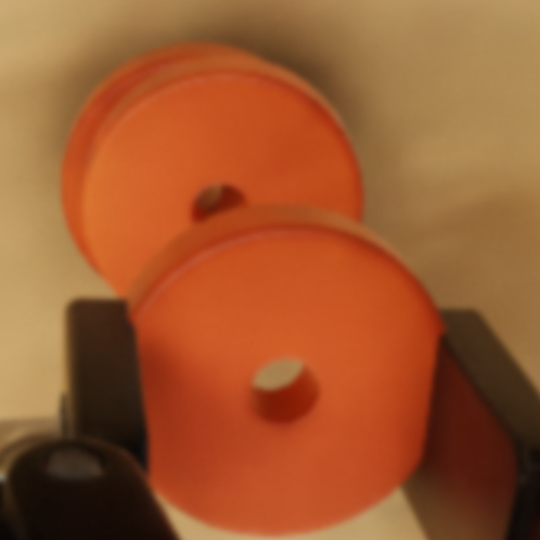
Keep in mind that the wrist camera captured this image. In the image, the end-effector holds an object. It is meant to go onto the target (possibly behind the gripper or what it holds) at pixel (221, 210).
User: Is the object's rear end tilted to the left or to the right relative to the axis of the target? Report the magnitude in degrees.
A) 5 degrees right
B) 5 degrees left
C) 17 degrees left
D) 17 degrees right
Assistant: A
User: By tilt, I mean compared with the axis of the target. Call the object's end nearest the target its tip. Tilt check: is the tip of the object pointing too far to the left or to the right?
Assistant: left
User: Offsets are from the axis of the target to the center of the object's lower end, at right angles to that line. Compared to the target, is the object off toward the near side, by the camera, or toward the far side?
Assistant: Toward the far side, 8.2 mm.
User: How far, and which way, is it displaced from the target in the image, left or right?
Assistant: 3.6 mm right
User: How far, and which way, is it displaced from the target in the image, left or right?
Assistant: 3.6 mm right
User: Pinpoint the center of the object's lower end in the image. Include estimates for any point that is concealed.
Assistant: [267, 356]
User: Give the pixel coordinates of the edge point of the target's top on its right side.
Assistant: [365, 191]
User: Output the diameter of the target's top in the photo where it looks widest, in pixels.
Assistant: 284
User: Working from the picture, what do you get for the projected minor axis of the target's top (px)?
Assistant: 266
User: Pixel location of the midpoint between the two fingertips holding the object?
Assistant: [263, 376]
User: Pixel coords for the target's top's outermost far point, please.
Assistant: [236, 338]
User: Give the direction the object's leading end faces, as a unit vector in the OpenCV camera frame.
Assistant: [0.03, -0.37, 0.93]
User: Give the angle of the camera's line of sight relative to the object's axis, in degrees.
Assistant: 23
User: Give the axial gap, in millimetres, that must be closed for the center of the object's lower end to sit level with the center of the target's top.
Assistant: 30.3 mm
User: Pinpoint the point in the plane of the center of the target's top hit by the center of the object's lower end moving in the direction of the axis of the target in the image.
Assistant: [255, 264]
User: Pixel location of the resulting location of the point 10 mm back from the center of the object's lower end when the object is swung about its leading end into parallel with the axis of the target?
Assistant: [272, 393]
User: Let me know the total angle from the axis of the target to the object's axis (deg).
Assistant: 6
